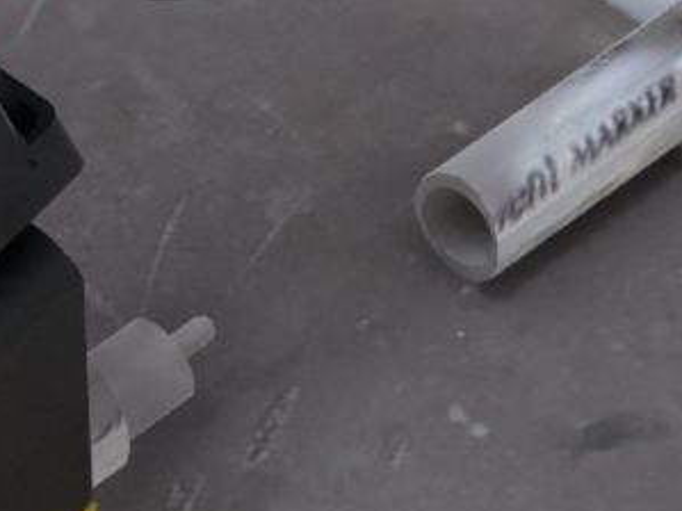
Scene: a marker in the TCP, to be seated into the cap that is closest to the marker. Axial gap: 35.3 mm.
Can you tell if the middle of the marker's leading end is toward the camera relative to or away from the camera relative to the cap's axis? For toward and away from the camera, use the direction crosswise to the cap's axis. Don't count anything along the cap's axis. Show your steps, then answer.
Leading end at (211, 322), cap at (457, 226)
Gap along the axis ≈ 35.3 mm
Pushed straight in, it lands at (432, 168)
Its miss has a component of 13.0 px toward the camera
Scale that way ≈ 3.88 px/mm
Offset = 13.0 / 3.88 = 3.4 mm
Answer: Toward
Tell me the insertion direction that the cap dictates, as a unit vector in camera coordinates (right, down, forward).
[0.70, -0.52, 0.49]
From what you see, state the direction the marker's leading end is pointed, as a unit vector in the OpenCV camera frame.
[0.69, -0.54, 0.49]
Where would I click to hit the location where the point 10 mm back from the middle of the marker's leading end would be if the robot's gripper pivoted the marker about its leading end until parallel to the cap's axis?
(145, 368)
